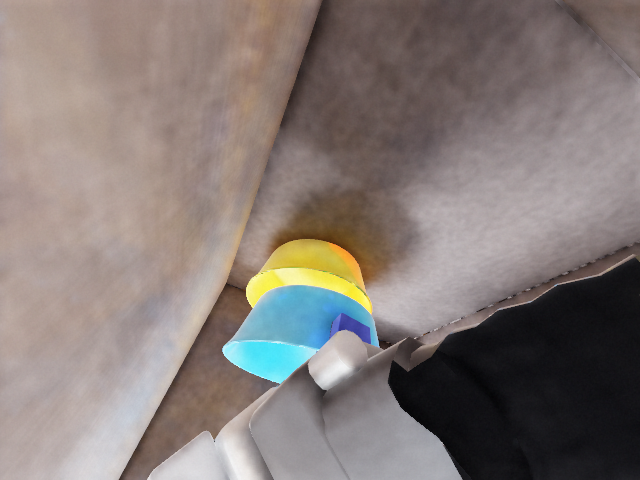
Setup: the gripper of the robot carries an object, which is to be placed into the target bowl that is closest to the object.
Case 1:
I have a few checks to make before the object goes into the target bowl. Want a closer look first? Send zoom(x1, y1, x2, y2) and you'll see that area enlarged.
zoom(190, 130, 480, 420)
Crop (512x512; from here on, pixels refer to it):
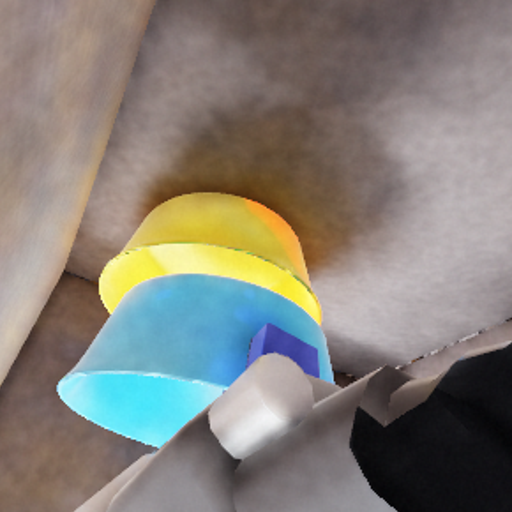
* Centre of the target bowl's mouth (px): (208, 311)
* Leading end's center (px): (221, 325)
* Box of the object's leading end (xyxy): [128, 270, 321, 365]
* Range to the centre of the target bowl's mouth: 21.8 cm
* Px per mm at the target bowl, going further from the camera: 1.0
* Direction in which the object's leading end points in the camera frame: [0.18, -0.71, 0.68]
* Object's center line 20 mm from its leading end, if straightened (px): (215, 366)
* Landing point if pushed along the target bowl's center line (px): (225, 299)

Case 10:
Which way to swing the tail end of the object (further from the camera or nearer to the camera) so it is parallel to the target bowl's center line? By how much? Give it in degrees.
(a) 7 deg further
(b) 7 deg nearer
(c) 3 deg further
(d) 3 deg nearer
d

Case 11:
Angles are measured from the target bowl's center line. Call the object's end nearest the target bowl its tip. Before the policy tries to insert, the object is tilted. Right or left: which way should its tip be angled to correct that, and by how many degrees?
Left, 3 degrees

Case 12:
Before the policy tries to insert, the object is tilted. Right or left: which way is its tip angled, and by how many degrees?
Right, 3 degrees

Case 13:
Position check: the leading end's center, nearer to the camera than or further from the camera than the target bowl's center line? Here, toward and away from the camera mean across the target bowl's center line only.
Nearer
